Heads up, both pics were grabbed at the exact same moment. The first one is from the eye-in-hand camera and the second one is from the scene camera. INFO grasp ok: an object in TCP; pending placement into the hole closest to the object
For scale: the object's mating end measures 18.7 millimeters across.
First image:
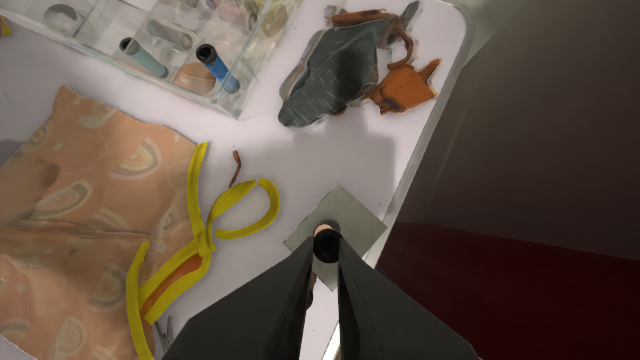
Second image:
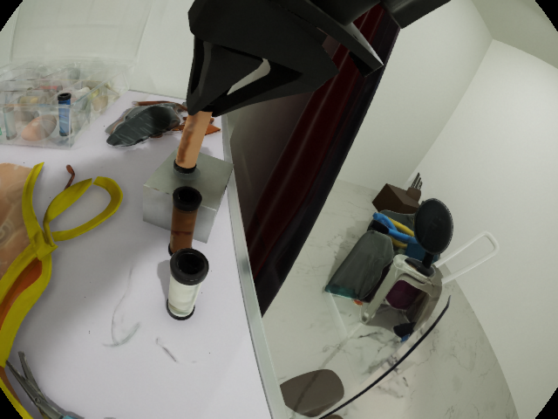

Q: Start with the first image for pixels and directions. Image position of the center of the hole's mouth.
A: (328, 232)
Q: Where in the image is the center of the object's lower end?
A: (324, 234)
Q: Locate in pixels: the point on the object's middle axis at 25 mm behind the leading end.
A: (324, 237)
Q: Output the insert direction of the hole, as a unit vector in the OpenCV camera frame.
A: [0.03, 0.16, 0.99]
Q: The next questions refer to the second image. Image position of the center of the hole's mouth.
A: (186, 171)
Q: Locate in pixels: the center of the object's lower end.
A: (184, 167)
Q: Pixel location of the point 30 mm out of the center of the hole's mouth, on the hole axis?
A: (194, 138)
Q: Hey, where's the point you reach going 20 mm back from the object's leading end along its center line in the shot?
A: (189, 145)
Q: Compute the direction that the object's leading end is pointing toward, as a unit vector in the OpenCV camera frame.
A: [-0.40, 0.74, 0.54]
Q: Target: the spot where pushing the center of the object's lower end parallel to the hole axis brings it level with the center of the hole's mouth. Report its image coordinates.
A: (183, 172)
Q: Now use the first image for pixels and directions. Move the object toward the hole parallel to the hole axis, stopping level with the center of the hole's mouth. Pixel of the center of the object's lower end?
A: (324, 233)
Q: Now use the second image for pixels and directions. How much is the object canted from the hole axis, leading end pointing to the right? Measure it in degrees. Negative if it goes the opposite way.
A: -1.0
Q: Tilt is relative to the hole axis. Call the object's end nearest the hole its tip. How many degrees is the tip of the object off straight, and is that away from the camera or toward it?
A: 1.9°, toward the camera
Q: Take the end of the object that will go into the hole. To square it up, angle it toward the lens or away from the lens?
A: Away from the lens
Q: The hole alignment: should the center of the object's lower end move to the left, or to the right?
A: Right
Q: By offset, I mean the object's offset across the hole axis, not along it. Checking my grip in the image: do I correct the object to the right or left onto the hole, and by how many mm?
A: Right, 3 mm
